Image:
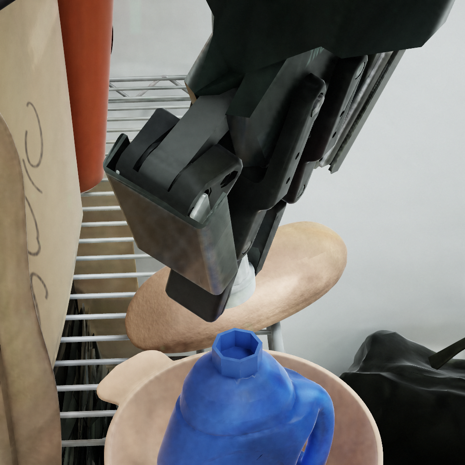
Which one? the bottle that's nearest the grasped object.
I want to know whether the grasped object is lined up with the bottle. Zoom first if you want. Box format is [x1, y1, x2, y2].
[160, 250, 300, 390]
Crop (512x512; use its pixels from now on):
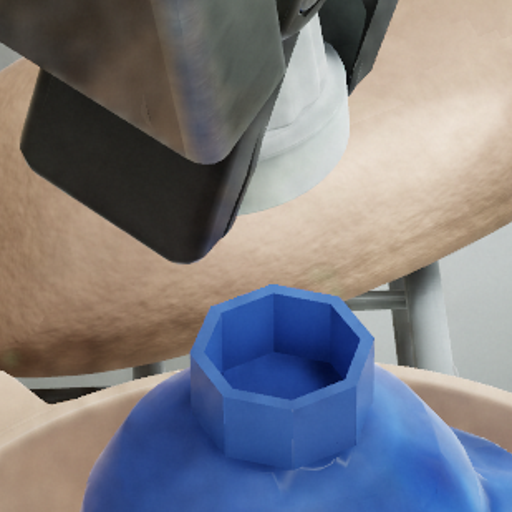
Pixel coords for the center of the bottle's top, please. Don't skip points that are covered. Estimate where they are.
(283, 345)
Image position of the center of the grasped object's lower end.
(231, 139)
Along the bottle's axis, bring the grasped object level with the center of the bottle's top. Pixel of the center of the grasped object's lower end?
(235, 345)
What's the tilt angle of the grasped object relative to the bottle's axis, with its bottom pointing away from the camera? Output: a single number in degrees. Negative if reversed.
1
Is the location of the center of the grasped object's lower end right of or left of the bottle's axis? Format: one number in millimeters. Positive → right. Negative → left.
-5
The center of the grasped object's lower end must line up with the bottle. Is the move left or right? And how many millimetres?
Right, 5 mm
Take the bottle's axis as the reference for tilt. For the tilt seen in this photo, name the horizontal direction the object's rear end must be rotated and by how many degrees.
Right, 6°
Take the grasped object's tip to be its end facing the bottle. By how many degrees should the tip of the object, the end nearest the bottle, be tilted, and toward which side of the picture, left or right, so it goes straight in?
6° to the left
